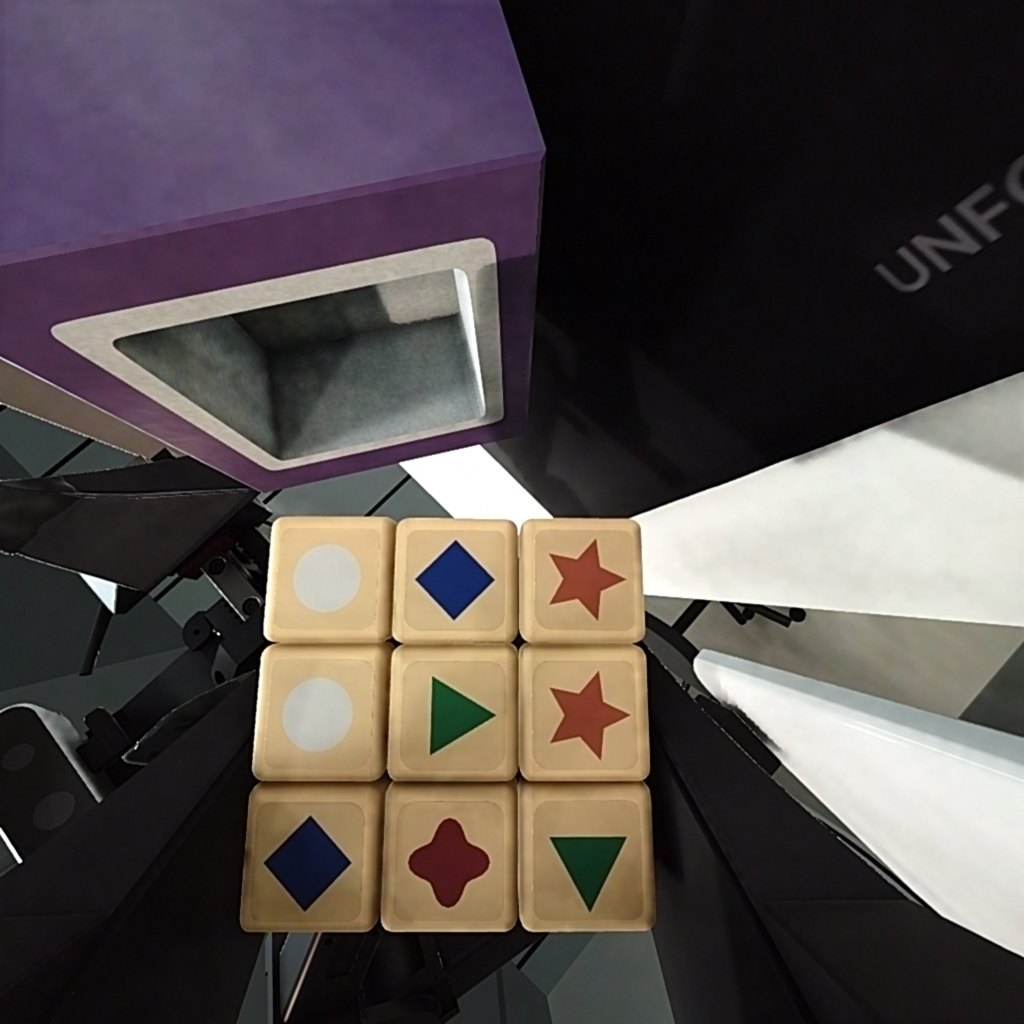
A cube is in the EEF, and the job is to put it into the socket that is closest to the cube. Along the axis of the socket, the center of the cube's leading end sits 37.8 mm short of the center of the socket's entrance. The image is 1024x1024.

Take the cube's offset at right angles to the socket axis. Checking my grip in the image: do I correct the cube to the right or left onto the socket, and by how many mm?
Left, 19 mm
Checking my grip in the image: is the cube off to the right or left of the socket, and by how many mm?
Right, 19 mm
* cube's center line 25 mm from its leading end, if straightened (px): [496, 653]
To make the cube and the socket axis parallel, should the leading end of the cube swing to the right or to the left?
left
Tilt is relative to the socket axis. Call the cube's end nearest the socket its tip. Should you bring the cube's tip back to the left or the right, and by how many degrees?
The left, 12°
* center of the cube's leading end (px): [470, 534]
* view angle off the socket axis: 60 degrees
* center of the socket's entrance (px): [348, 389]
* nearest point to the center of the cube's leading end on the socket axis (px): [377, 553]
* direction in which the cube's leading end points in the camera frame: [0.00, -0.99, 0.16]
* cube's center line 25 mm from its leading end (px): [468, 656]
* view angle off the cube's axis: 83 degrees
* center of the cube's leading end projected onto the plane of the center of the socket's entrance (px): [435, 376]
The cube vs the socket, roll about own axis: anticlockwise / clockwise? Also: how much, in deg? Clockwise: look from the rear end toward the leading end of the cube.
1 degree clockwise
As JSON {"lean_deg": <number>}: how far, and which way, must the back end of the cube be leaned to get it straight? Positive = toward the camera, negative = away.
{"lean_deg": 6}
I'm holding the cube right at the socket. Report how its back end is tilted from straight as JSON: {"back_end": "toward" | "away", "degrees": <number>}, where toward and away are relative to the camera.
{"back_end": "away", "degrees": 6}
